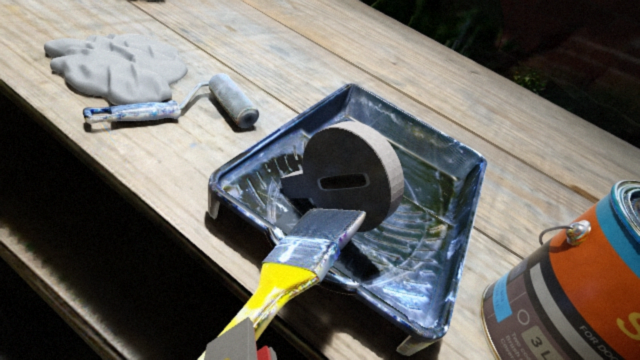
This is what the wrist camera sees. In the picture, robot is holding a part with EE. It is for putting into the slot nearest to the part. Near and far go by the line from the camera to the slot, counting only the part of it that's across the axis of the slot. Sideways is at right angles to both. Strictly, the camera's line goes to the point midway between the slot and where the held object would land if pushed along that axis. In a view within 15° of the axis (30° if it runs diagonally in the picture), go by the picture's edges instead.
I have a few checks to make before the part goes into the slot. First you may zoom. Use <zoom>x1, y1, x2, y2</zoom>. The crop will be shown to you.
<zoom>160, 60, 460, 360</zoom>
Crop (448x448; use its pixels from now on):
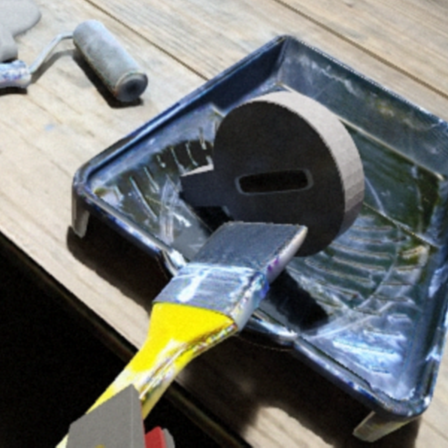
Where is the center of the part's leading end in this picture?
(265,226)
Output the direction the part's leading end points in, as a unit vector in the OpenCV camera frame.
[0.49, -0.50, 0.72]
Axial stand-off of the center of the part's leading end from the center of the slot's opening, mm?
27.1 mm
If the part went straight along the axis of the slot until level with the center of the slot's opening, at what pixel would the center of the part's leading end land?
(296,206)
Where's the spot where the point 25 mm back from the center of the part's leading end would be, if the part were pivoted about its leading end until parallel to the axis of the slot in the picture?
(232,247)
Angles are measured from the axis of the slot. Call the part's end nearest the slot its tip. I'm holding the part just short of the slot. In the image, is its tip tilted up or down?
Up
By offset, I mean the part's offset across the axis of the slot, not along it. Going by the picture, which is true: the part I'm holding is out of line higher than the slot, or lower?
lower
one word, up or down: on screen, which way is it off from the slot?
down
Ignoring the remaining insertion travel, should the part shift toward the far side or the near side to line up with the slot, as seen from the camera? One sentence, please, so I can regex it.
It should shift toward the far side.
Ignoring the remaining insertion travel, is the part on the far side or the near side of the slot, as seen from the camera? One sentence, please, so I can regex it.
It is on the near side.
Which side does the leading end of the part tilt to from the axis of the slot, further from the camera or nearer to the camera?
Further
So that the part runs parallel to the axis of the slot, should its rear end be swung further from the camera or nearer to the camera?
Further
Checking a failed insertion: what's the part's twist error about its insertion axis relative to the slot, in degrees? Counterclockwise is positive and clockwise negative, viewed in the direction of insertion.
-9°
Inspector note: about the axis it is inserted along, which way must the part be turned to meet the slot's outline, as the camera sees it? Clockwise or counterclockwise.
counterclockwise
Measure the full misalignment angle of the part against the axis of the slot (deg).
14°
